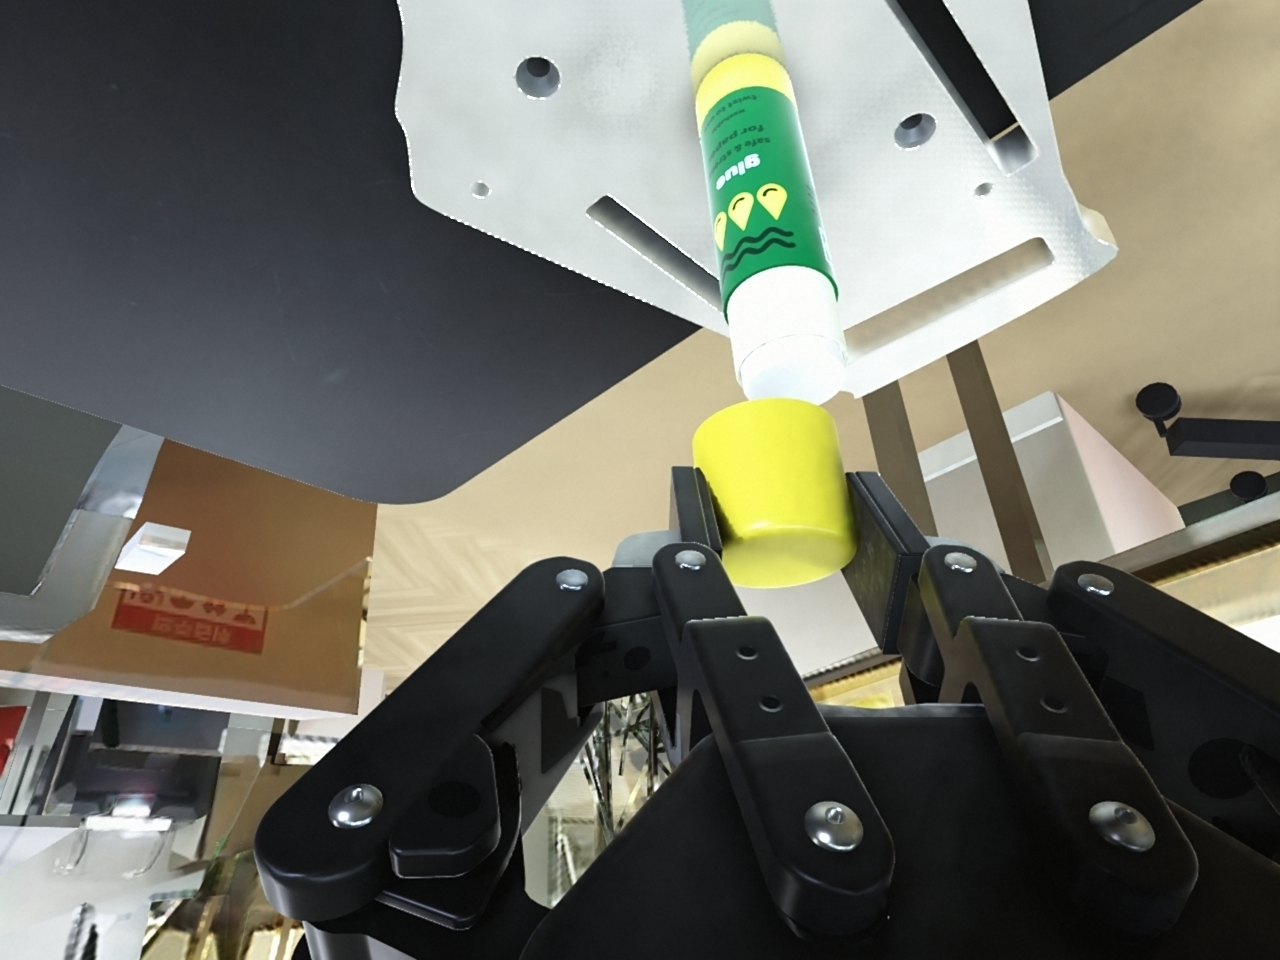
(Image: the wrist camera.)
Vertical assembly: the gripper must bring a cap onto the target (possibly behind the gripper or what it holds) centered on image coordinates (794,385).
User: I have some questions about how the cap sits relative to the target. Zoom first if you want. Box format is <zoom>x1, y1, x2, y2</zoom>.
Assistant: <zoom>520, 290, 970, 740</zoom>
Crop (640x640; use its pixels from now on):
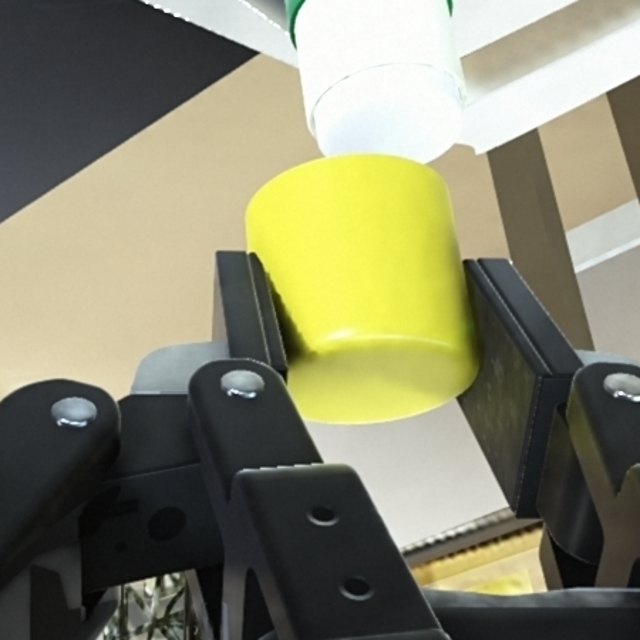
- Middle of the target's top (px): (391, 135)
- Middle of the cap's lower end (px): (346, 211)
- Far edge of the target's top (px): (395, 175)
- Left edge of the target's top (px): (318, 148)
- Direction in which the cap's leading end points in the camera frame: [-0.04, -0.87, 0.50]
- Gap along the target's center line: 19.6 mm
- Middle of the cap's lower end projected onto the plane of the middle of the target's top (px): (331, 109)
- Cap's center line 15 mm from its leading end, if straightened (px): (359, 297)
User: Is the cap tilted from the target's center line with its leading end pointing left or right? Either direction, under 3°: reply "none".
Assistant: none
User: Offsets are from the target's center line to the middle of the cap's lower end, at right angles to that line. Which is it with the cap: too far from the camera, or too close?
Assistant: Too close to the camera, 10.4 mm.
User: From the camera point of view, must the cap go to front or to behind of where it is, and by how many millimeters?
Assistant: To behind, 10.4 mm
